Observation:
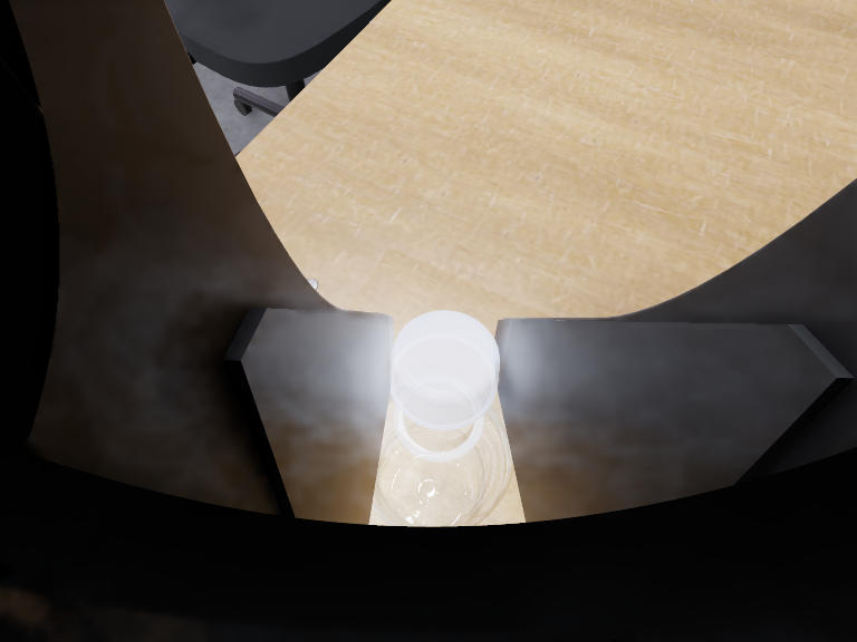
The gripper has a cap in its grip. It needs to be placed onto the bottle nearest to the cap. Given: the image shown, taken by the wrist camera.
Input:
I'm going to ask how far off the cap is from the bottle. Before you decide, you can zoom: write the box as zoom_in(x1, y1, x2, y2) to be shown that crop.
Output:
zoom_in(320, 300, 550, 530)
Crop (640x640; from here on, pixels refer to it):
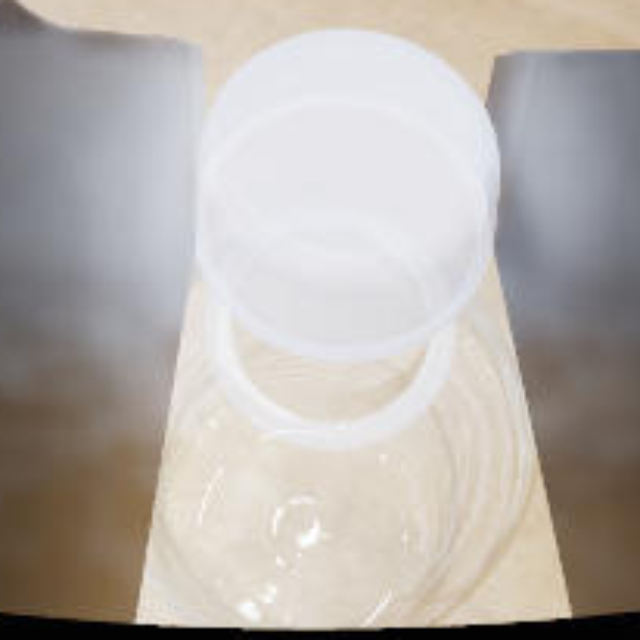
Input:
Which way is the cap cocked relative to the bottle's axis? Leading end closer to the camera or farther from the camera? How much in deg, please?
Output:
6 degrees closer
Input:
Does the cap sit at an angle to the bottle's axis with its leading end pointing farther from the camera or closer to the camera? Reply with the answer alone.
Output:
closer
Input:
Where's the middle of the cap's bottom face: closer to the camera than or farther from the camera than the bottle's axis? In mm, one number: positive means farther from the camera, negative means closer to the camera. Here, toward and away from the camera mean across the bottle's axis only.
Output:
-1
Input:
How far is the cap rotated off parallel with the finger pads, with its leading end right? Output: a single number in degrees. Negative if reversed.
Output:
0
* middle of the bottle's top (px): [330, 319]
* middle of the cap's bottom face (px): [340, 219]
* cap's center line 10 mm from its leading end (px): [348, 166]
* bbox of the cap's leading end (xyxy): [190, 93, 490, 362]
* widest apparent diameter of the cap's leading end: 301 px
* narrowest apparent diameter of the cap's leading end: 267 px
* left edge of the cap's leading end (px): [192, 197]
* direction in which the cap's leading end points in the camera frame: [-0.04, 0.56, 0.83]
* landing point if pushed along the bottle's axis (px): [326, 323]
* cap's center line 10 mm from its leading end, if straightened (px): [346, 177]
